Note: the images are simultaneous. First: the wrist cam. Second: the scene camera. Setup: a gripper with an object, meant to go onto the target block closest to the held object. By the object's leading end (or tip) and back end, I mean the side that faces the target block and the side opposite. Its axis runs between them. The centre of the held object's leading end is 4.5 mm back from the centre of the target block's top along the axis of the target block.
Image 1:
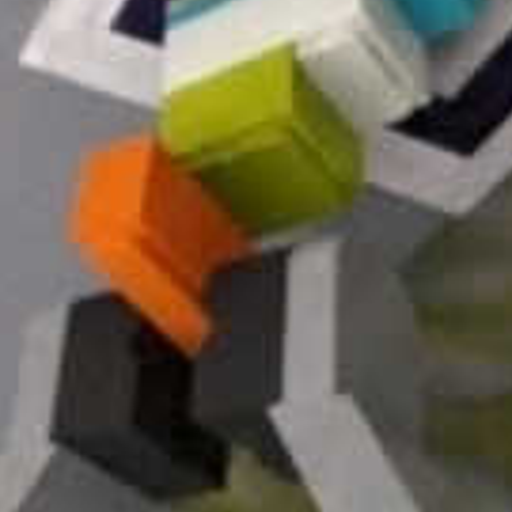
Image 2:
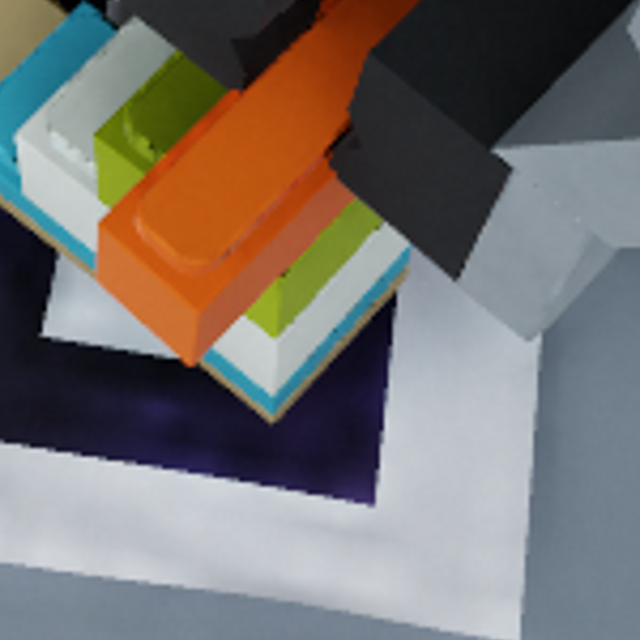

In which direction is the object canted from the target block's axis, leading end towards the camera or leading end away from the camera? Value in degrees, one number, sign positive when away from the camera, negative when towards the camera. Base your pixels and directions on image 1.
-1
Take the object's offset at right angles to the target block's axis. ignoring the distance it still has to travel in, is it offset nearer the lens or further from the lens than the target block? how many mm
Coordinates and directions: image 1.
further from the lens, 1.5 mm
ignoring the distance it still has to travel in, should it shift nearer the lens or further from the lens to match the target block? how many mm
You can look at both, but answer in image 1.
nearer the lens, 1.5 mm
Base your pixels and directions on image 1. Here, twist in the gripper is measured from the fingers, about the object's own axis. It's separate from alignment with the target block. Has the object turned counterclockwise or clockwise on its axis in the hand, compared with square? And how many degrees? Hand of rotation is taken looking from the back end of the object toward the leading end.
0 degrees
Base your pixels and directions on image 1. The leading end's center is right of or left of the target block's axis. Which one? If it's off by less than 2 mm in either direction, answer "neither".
left
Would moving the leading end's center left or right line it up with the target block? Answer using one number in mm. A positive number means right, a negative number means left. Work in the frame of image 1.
+5.7
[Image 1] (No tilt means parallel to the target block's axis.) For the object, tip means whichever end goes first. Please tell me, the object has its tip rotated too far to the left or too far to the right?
Too far to the right.
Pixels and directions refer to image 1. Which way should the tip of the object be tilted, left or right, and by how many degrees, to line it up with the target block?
Left, 5 degrees
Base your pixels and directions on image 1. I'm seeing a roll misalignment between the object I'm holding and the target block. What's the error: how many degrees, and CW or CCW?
2° CW
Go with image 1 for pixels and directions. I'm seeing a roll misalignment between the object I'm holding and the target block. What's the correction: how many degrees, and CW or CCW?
2° CCW
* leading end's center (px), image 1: [206, 236]
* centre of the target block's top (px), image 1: [263, 194]
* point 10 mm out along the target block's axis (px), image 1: [262, 273]
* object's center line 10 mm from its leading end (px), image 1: [194, 319]
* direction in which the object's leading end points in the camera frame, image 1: [0.15, -0.80, 0.59]
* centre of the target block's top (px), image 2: [262, 110]
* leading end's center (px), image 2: [316, 147]
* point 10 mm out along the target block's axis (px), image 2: [266, 31]
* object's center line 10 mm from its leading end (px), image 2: [332, 78]
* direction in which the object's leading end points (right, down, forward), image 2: [0.06, 0.50, 0.86]
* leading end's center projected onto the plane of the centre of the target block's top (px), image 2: [313, 179]
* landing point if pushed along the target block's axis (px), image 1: [207, 202]
